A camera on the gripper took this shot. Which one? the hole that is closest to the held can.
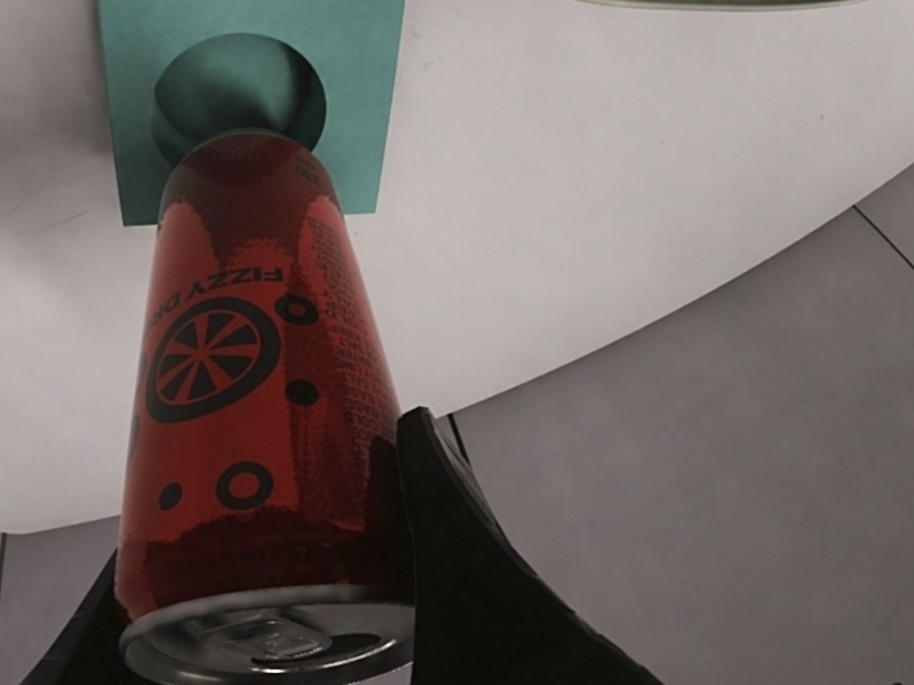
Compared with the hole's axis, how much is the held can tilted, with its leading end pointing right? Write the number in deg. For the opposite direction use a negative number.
3

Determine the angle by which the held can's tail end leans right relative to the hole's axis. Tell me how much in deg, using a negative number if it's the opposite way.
-3

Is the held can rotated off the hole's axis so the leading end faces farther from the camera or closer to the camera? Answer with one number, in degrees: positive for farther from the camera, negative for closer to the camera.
5

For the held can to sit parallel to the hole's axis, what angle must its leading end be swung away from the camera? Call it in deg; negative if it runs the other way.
-5

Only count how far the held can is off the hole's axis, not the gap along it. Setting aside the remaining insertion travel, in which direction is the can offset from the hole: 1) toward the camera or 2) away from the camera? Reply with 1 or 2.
2

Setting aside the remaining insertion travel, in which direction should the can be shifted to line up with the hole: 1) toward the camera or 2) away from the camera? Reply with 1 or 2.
1
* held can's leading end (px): (248, 199)
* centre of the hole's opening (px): (238, 116)
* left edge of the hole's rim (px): (151, 131)
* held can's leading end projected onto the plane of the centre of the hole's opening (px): (245, 181)
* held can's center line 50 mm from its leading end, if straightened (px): (266, 305)
